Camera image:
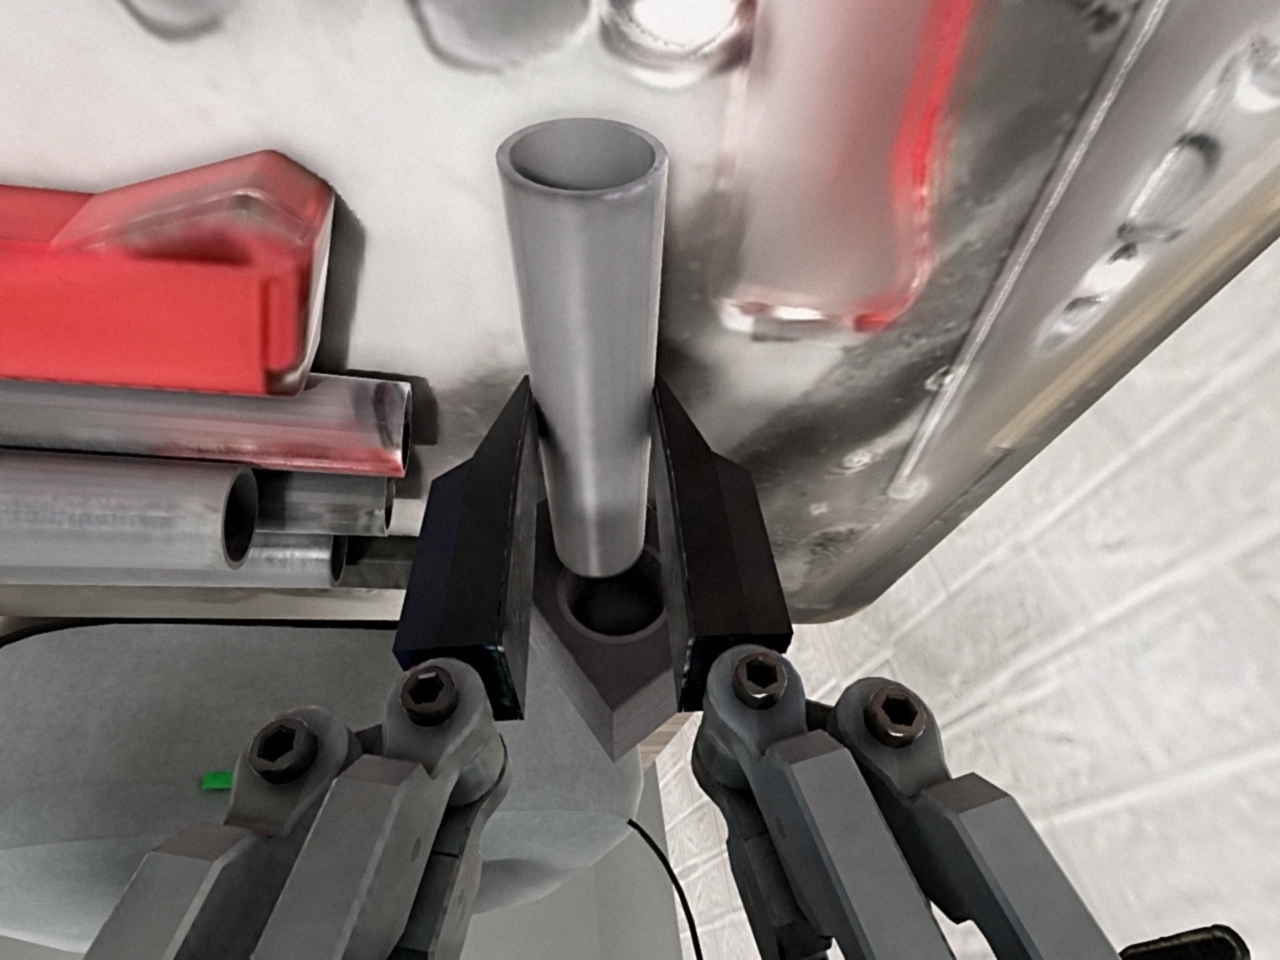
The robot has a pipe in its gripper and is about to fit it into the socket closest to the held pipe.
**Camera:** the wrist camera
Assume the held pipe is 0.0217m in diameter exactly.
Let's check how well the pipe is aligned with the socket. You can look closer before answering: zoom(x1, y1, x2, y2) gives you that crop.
zoom(240, 190, 820, 770)
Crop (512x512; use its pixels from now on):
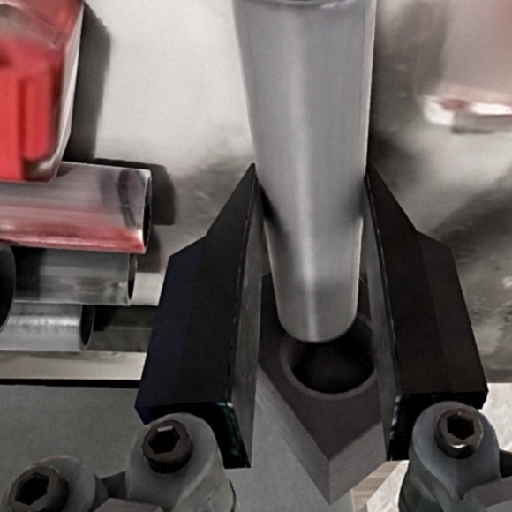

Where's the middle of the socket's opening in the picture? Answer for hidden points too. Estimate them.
[332, 350]

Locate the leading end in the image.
[317, 308]

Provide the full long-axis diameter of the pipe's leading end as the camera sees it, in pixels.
79

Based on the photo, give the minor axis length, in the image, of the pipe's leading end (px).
67

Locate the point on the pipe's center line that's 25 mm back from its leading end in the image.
[314, 252]

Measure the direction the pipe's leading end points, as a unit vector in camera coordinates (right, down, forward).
[-0.03, 0.61, 0.79]

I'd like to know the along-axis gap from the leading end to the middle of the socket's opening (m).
0.008

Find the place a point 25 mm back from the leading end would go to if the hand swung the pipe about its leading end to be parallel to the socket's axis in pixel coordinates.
[314, 250]

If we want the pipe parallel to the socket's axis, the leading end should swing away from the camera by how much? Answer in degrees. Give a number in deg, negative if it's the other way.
-1

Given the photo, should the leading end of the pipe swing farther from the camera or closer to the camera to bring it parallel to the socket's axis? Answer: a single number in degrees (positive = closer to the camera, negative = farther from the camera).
1

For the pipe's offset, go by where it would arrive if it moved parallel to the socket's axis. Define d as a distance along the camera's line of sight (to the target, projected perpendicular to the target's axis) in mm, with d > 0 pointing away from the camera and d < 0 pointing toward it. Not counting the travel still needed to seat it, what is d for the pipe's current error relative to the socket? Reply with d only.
9

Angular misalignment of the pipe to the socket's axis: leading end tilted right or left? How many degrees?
0 degrees
